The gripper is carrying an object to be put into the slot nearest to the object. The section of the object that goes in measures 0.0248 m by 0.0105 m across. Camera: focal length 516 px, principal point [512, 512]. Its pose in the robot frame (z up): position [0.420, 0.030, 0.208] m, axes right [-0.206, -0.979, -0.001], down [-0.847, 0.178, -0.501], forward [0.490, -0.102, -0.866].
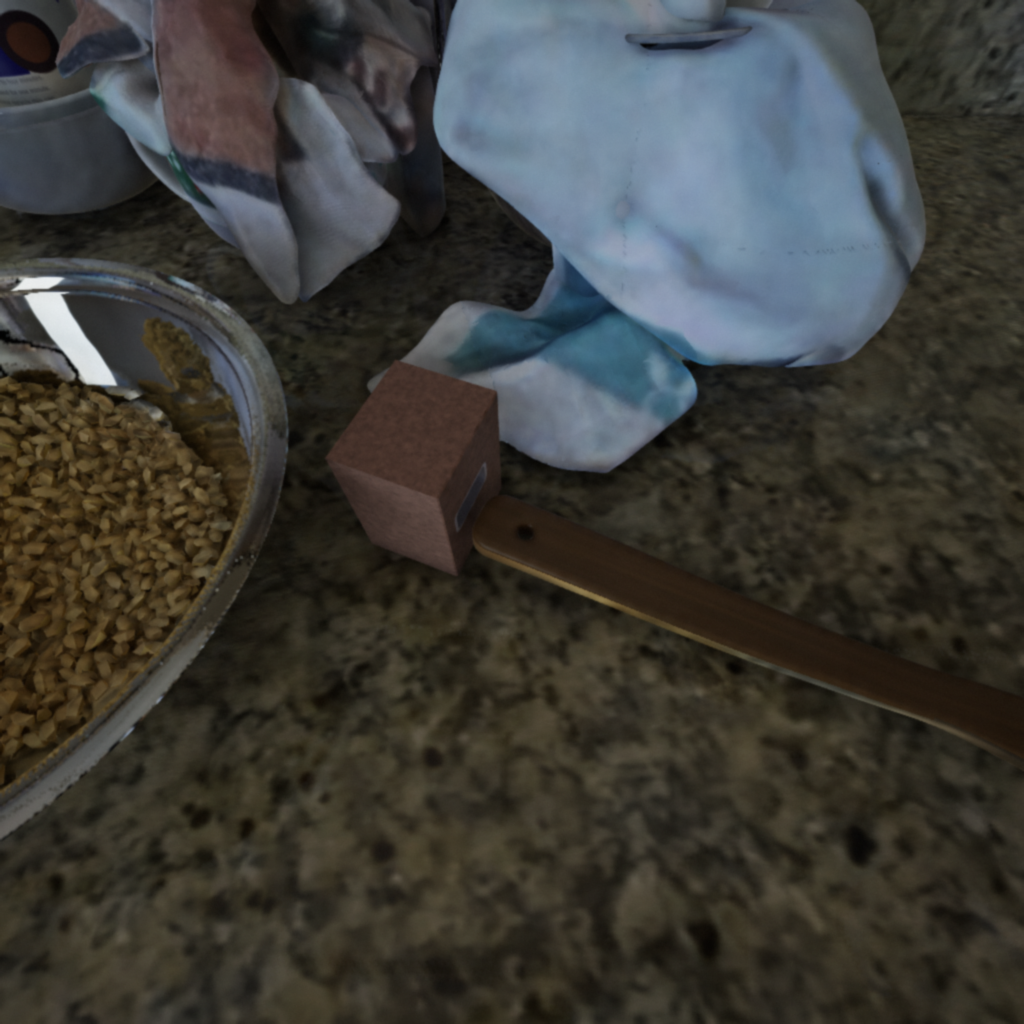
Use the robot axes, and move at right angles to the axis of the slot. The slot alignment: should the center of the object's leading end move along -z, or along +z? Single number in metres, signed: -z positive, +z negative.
-0.0014
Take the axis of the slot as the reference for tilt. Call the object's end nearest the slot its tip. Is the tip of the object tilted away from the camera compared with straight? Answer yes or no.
no
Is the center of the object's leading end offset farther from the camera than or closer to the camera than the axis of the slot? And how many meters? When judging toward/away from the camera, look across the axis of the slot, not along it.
0.0020 m closer
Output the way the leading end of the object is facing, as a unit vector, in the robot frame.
[0.57, 0.82, 0.08]
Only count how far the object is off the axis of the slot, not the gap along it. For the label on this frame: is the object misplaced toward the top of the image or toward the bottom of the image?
Bottom
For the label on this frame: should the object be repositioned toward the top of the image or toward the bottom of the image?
Top
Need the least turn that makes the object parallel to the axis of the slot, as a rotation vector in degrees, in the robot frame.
[-4, 2, 0]
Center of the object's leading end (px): [478, 518]
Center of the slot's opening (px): [471, 496]
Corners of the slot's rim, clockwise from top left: [484, 463], [485, 479], [459, 530], [456, 516]
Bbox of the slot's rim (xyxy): [456, 463, 485, 530]
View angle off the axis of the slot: 74 deg
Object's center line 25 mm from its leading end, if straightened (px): [538, 540]
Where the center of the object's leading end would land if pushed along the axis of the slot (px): [464, 513]
